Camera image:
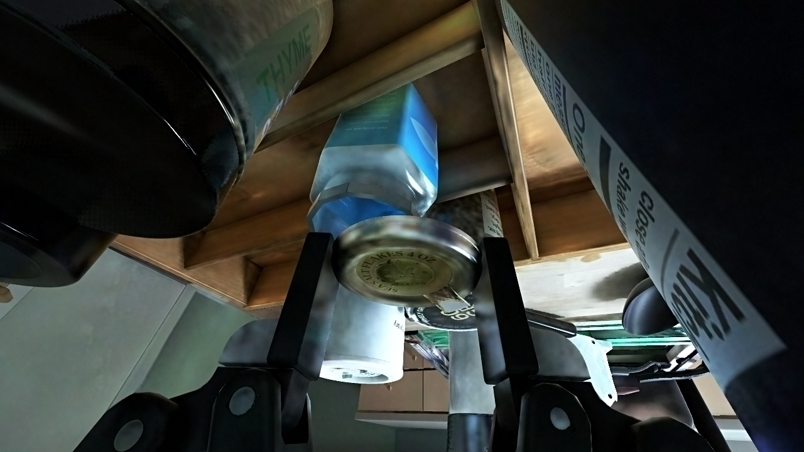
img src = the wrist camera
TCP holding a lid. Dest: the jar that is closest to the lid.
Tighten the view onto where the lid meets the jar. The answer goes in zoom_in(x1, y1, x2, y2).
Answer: zoom_in(260, 42, 670, 452)
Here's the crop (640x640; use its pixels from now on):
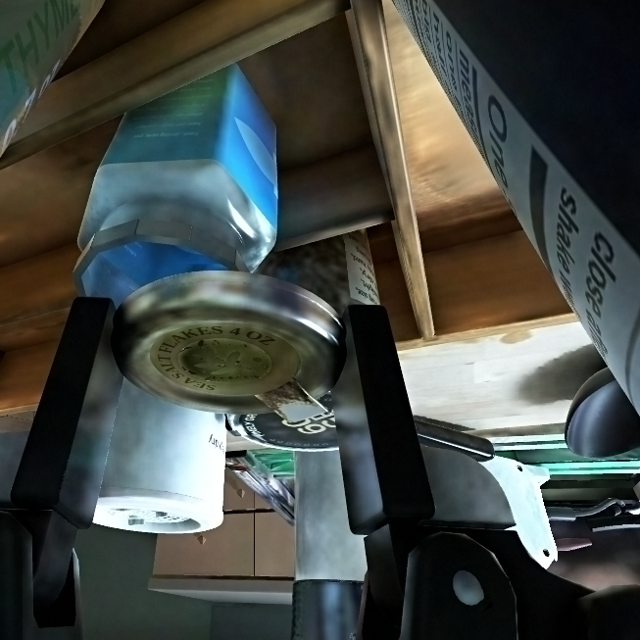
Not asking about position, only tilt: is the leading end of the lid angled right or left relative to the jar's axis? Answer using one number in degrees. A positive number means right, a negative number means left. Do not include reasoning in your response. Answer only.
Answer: 0
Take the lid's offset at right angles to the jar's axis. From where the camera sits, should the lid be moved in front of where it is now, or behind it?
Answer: behind
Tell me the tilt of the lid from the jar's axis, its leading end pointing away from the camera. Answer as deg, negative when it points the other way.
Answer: -1
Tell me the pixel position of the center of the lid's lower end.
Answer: [228, 344]
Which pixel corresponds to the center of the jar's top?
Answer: [164, 299]
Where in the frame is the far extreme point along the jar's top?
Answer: [163, 345]
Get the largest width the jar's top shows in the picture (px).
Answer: 181 px
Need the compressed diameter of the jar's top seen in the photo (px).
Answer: 107 px
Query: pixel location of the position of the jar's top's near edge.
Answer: [165, 235]
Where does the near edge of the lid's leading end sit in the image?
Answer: [247, 270]
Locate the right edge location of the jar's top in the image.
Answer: [252, 310]
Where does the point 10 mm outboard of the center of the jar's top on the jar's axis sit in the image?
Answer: [157, 334]
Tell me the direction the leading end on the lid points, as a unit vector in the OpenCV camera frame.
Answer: [0.07, -0.78, 0.62]
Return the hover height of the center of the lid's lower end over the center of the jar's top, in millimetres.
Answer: 13.1 mm
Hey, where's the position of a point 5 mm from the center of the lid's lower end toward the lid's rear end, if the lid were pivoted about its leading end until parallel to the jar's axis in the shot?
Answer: [227, 364]
